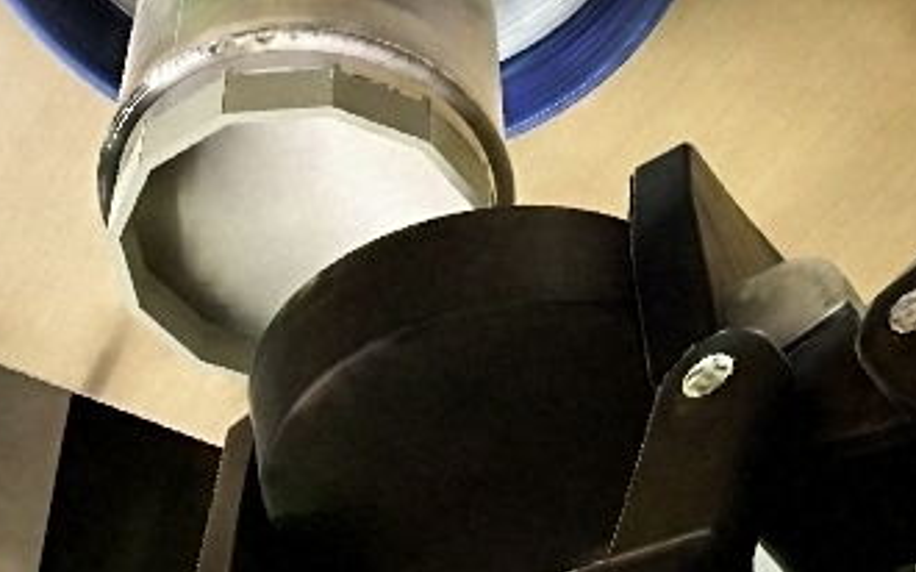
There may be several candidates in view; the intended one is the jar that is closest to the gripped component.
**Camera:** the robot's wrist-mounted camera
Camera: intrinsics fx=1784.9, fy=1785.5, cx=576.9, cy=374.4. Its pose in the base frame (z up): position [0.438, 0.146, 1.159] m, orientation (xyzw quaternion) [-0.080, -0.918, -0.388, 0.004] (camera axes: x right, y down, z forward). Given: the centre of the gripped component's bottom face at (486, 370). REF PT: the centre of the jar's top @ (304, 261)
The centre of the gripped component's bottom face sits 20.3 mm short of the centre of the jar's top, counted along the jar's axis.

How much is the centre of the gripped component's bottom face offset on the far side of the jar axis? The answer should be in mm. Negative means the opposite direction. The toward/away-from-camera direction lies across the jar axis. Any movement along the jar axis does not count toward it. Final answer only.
-3

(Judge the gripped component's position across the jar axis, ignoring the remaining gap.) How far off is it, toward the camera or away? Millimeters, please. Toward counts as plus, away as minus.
+3 mm

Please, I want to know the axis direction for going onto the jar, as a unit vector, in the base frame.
[0.00, 0.00, -1.00]

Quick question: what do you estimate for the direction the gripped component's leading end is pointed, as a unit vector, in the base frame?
[0.13, -0.12, -0.98]

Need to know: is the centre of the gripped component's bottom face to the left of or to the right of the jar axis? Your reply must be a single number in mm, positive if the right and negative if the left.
20

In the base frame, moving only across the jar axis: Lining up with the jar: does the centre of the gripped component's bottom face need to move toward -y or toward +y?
-y

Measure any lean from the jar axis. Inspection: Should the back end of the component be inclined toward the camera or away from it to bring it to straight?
The back end should be inclined 5° toward the camera.

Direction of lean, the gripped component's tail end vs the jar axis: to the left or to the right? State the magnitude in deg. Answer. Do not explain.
right, 9 degrees

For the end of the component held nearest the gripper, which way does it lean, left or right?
right

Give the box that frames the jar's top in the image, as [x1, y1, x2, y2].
[109, 108, 495, 392]

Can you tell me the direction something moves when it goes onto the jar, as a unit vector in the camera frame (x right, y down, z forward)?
[-0.07, -0.71, 0.70]

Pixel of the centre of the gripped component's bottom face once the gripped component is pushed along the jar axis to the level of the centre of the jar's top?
(480, 243)

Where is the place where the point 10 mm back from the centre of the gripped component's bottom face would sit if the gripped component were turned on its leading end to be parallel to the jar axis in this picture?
(489, 439)
